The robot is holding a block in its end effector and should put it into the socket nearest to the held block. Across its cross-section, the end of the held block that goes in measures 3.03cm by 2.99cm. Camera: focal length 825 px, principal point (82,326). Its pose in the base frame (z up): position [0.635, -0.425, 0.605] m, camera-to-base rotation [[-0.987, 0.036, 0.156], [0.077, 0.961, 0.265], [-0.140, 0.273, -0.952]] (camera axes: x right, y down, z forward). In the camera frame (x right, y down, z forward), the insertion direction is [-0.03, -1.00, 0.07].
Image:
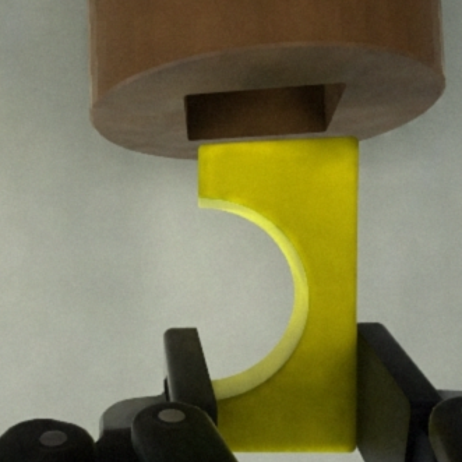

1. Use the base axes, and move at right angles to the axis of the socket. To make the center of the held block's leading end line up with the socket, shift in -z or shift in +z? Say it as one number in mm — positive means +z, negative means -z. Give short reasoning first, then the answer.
Move right ≈ -2.0 mm, along [-1.00, -0.02, 0.07]
Move away from the camera ≈ 12.7 mm, along [-0.07, 0.34, -0.94]
z: -2.0 × 0.07 + 12.7 × -0.94 = -12.1 mm
So: -12.1
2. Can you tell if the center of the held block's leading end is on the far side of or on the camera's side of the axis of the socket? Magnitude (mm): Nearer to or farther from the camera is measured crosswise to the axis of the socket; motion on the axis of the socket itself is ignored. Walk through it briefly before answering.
Leading end at (270,149), socket at (260,114)
Gap along the axis ≈ 11.4 mm
Pushed straight in, it lands at (268,94)
Its miss has a component of 19.3 px towards the camera
Scale that way ≈ 1.52 px/mm
Offset = 19.3 / 1.52 = 12.7 mm
So: camera's side, 12.7 mm
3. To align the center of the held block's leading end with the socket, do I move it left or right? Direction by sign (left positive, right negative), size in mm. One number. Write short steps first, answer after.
Leading end at (270,149), socket at (260,114)
Gap along the axis ≈ 11.4 mm
Pushed straight in, it lands at (268,94)
Its miss has a component of 9.4 px right
Scale that way ≈ 4.81 px/mm
Offset = 9.4 / 4.81 = 2.0 mm
So: +2.0
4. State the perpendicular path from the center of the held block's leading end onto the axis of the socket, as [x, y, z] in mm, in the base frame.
[1.0, 4.3, -12.0]
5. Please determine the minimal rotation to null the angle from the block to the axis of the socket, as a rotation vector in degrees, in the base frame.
[8, 0, 1]
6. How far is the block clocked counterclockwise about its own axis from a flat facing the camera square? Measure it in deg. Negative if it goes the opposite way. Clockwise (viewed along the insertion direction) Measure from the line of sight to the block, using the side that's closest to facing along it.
-5
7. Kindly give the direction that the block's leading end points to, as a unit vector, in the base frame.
[-0.02, -0.98, -0.19]
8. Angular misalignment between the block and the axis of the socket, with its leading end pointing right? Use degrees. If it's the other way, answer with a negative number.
+2
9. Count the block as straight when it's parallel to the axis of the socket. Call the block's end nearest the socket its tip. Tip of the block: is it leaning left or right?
Right.
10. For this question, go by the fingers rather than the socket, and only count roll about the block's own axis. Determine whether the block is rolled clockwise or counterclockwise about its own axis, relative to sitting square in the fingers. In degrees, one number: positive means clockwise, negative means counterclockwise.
-6
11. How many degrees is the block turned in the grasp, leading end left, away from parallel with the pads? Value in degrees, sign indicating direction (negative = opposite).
0
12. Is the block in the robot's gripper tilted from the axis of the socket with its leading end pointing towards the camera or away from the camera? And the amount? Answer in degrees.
towards, 8°
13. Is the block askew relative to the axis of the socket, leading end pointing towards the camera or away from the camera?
towards
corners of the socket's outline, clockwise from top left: (183,94), (348,82), (325,131), (187,141)
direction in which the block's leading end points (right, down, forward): [-0.03, -1.00, -0.08]
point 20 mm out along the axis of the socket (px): (263,203)
